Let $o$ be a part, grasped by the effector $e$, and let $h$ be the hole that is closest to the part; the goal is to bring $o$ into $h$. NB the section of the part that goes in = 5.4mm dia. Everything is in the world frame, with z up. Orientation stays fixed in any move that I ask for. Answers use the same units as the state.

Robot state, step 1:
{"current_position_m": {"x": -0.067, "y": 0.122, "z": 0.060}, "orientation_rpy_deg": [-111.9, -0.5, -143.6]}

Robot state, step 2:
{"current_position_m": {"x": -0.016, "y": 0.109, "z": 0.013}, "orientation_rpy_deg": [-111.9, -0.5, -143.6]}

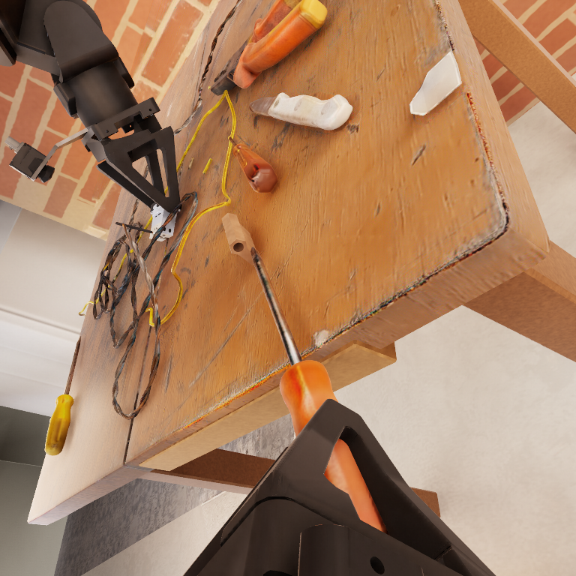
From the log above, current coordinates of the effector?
{"x": -0.016, "y": 0.109, "z": 0.013}
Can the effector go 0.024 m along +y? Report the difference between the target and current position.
{"x": 0.000, "y": 0.024, "z": 0.000}
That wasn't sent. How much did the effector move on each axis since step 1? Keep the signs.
{"x": 0.051, "y": -0.013, "z": -0.047}
